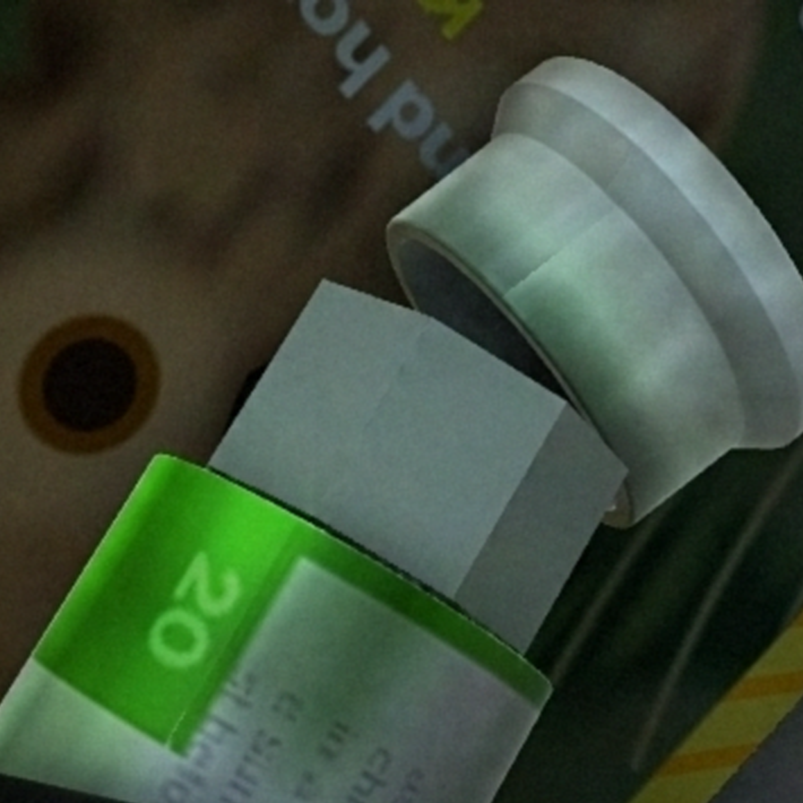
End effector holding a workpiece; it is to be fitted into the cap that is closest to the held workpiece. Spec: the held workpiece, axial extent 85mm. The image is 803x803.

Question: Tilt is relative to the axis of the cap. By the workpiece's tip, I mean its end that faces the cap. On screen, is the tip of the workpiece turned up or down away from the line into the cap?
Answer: up

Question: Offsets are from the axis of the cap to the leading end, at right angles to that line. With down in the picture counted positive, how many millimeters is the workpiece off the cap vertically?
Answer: -1.4 mm

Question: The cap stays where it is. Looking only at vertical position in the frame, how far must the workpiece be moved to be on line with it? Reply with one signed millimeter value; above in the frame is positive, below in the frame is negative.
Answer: -1.4 mm

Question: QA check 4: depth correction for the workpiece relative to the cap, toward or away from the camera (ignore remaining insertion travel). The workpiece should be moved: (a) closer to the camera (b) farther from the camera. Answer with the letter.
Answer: b

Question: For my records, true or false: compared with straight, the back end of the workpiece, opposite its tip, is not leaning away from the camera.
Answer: True

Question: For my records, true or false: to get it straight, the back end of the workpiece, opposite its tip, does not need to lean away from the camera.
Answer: False
